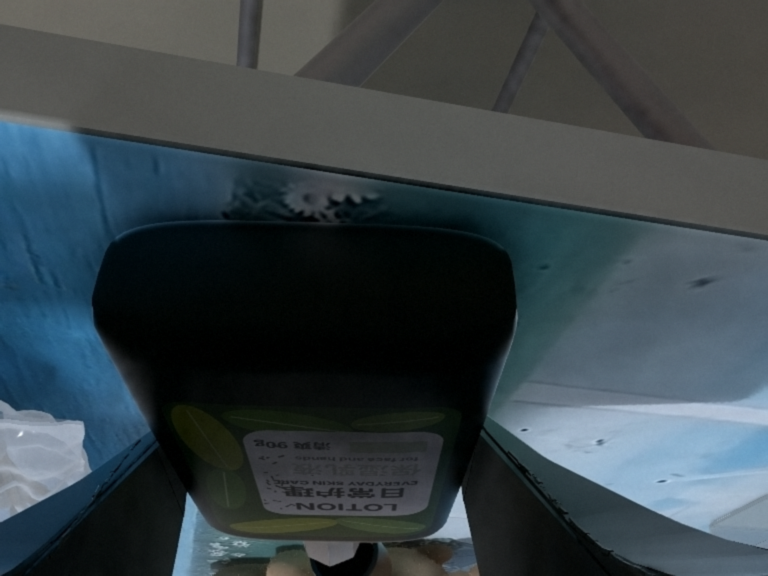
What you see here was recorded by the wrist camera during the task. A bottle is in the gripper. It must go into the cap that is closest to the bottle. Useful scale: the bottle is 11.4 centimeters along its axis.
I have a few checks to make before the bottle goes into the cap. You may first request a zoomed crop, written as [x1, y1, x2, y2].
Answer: [180, 336, 420, 576]
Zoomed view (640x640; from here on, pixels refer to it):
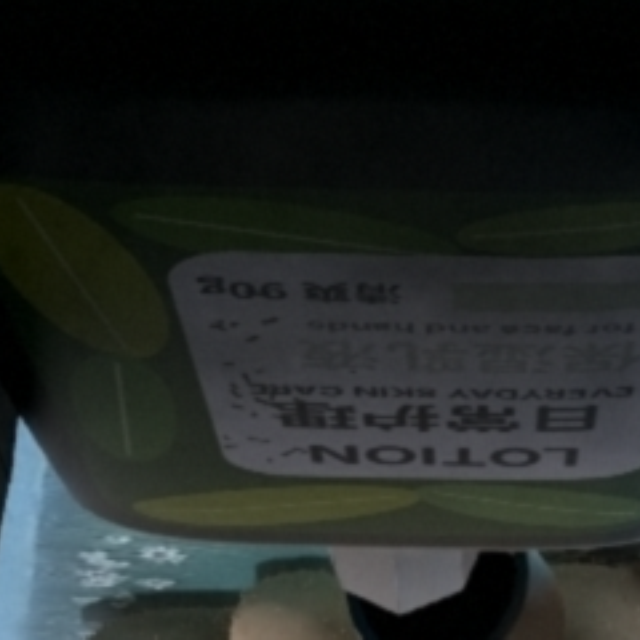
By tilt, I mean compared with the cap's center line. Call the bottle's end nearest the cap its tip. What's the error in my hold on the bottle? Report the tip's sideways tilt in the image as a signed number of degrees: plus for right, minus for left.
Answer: -12°
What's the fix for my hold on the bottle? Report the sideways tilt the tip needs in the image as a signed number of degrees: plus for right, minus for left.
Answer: 12°
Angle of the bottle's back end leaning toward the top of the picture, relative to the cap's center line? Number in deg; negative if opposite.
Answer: 2
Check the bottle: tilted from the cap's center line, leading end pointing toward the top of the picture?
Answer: No
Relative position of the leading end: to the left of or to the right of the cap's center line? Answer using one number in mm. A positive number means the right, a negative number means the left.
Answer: 3.0
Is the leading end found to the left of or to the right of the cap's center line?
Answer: Right
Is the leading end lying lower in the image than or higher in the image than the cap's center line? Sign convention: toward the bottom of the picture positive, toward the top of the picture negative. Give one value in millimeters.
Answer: 2.1
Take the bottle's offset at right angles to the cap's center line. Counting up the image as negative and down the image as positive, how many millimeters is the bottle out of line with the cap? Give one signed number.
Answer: +2.1 mm
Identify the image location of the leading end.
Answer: (404, 527)
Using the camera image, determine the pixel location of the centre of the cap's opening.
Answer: (436, 575)
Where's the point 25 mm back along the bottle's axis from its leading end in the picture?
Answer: (396, 442)
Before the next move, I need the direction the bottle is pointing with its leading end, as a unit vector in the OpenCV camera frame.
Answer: [-0.03, 0.58, 0.81]
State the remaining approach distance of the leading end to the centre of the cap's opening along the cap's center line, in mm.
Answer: 27.3 mm
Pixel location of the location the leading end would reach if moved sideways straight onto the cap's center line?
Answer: (376, 507)
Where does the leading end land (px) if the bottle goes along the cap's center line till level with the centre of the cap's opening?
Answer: (462, 593)
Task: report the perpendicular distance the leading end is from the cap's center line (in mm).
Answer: 3.7
